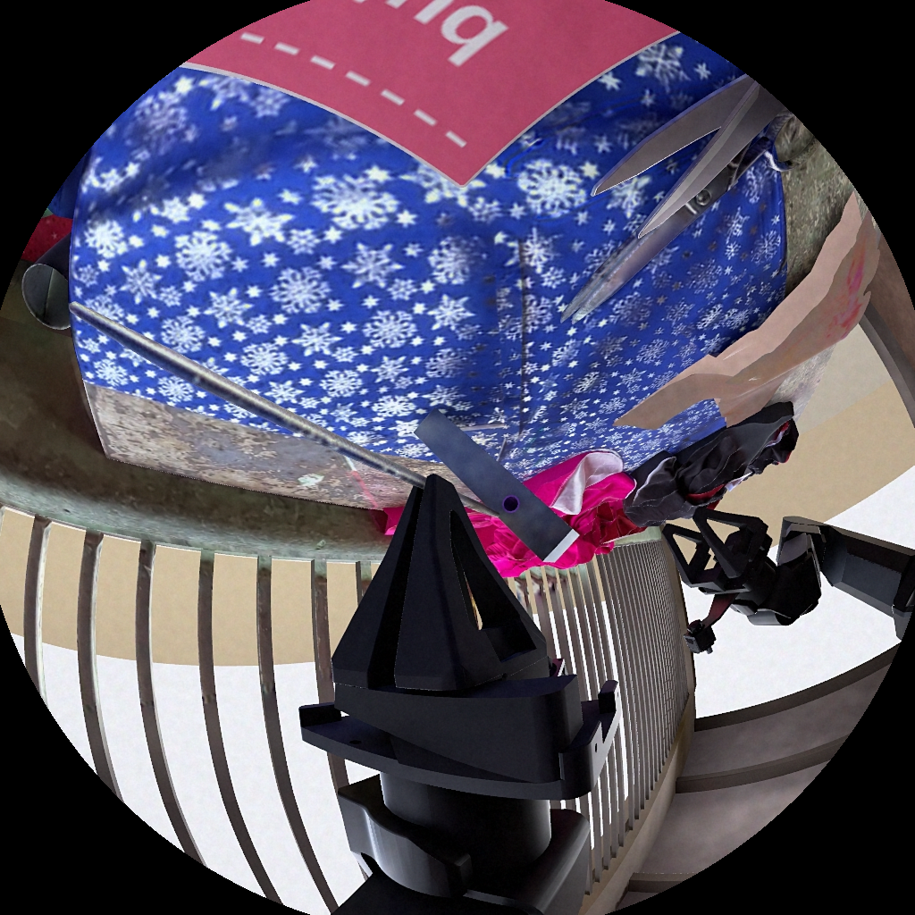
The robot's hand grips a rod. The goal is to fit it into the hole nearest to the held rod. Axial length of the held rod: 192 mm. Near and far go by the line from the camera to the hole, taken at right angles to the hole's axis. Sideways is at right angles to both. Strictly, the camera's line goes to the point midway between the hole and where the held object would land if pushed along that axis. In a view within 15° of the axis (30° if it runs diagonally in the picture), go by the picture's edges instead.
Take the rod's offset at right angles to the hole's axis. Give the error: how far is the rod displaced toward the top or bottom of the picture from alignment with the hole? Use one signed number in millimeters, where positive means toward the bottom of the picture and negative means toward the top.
+8.7 mm
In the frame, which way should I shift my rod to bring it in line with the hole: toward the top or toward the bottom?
top
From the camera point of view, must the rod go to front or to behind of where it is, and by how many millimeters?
To front, 3.2 mm
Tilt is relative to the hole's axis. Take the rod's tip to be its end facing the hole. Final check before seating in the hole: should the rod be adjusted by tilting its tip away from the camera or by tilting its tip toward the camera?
It should be adjusted by tilting its tip 6° away from the camera.
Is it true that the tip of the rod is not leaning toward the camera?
No
